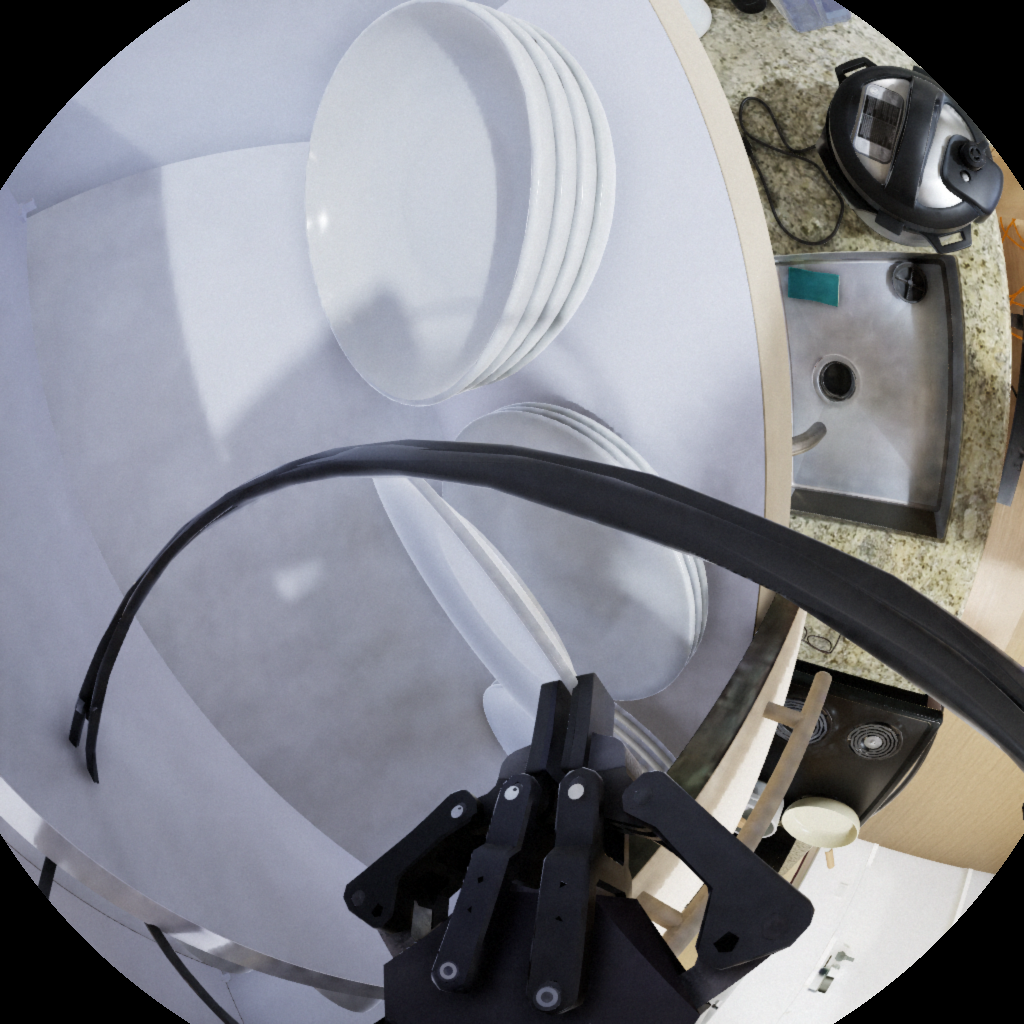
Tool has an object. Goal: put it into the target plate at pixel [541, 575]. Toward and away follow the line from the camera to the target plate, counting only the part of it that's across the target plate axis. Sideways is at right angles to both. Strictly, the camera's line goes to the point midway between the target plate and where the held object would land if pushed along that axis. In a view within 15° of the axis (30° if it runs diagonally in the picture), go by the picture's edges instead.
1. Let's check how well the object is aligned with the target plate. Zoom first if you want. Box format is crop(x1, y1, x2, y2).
crop(370, 280, 890, 800)
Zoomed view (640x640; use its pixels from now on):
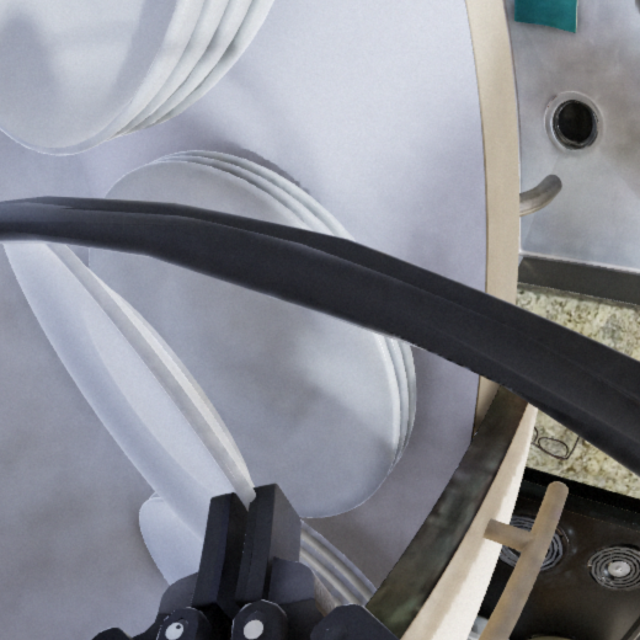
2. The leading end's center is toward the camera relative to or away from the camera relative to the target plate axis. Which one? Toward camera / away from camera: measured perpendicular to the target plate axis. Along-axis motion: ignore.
Toward
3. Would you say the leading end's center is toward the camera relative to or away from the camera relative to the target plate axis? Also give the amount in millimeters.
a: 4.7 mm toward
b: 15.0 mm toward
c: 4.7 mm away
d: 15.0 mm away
b
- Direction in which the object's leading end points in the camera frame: [0.78, -0.52, 0.34]
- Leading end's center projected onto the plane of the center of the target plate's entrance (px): (222, 352)
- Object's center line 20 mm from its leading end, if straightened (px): (129, 418)
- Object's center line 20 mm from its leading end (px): (127, 420)
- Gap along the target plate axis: 42.7 mm
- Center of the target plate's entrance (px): (211, 363)
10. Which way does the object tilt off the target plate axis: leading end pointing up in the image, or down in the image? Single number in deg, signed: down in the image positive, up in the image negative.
0
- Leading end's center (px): (161, 396)
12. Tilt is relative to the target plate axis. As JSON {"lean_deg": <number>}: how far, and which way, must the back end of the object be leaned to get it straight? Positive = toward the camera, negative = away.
{"lean_deg": 14}
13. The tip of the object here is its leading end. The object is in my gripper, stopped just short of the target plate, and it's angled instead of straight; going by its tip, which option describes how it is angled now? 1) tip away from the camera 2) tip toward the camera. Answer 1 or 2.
2
